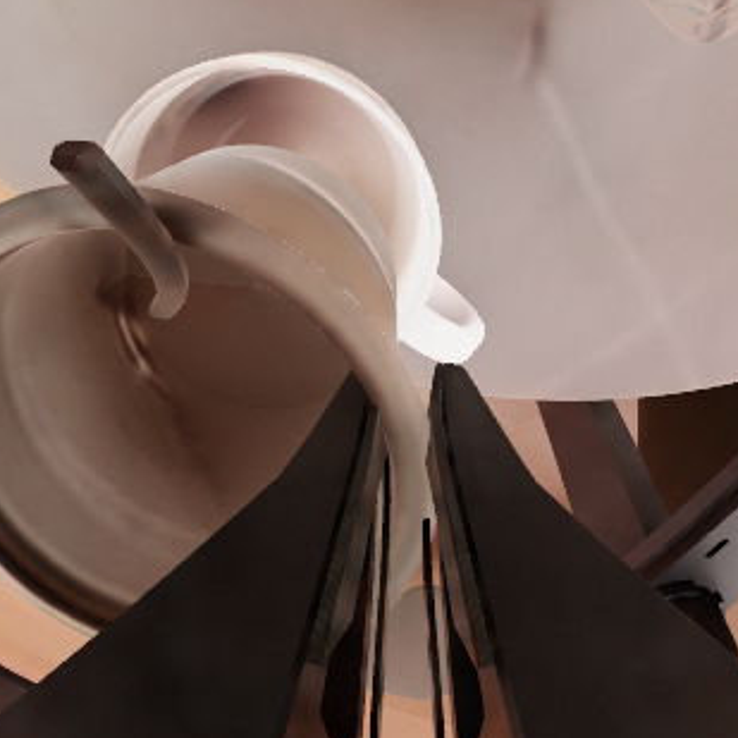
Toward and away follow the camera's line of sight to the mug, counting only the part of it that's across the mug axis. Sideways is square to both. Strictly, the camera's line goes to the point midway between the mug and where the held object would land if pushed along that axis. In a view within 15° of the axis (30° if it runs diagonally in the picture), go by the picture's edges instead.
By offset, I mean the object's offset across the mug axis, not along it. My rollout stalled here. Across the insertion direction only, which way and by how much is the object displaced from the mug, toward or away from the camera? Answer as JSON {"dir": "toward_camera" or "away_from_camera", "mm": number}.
{"dir": "away_from_camera", "mm": 1.7}

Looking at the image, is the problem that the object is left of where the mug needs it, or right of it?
It's right of it.

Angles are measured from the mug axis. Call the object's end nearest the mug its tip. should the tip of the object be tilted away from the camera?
no

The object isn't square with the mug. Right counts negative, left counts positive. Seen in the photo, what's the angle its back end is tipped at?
4.4°
